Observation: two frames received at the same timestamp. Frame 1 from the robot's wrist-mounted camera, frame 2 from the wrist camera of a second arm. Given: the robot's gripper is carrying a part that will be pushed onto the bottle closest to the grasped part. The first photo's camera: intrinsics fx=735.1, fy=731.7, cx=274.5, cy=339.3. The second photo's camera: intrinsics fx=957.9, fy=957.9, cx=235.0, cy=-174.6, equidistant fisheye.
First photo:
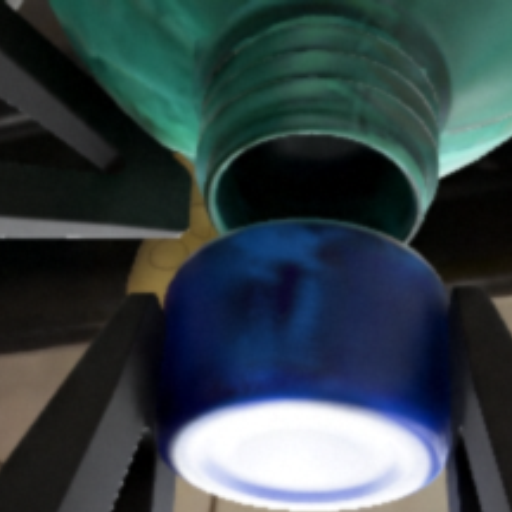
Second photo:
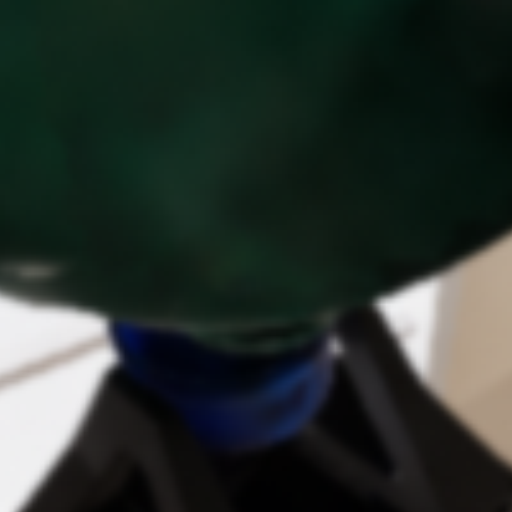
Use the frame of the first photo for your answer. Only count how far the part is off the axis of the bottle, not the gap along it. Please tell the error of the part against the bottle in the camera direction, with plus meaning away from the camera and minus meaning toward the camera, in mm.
+7 mm
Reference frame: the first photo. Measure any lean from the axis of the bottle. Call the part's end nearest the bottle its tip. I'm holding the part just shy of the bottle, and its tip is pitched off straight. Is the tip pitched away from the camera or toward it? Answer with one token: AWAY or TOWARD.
AWAY
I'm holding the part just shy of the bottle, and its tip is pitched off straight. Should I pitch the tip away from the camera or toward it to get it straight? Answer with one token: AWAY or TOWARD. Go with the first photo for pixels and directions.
TOWARD
